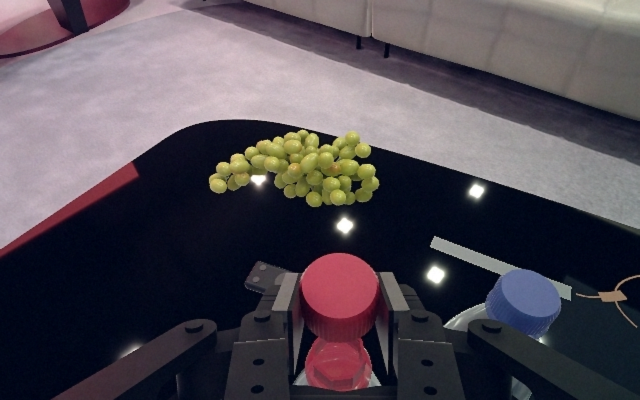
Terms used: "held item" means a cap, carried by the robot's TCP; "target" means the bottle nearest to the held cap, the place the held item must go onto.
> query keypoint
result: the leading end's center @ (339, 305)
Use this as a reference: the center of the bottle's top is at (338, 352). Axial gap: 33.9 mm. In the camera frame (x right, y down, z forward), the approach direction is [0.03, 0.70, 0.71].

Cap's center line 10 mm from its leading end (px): (339, 292)
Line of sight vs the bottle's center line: 23°
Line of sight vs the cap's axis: 28°
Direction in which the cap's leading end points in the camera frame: [0.04, 0.69, 0.72]
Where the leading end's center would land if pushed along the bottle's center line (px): (338, 342)
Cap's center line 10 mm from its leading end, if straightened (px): (339, 291)
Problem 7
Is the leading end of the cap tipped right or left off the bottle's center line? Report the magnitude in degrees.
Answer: 1° right
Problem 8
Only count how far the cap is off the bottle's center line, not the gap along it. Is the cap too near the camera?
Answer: No
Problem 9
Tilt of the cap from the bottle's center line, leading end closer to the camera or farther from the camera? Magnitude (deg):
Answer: 1° farther
